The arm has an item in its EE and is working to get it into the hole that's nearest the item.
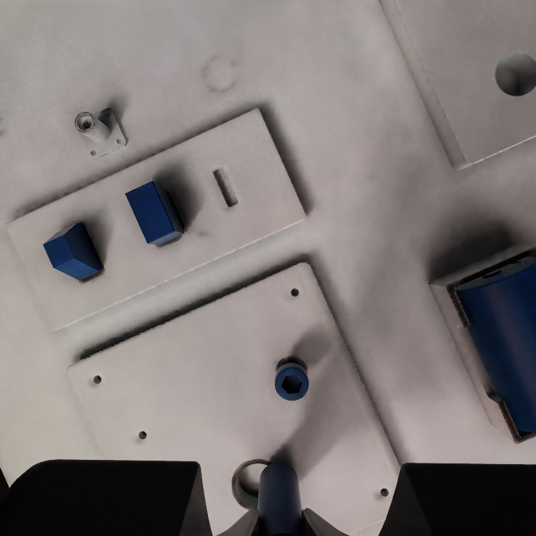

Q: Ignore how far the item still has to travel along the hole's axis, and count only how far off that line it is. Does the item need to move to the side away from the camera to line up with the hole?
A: Yes
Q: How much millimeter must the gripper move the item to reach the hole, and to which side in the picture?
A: 8.2 mm to the left
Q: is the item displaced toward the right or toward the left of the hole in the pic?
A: toward the right
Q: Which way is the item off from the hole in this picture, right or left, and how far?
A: Right, 8.2 mm
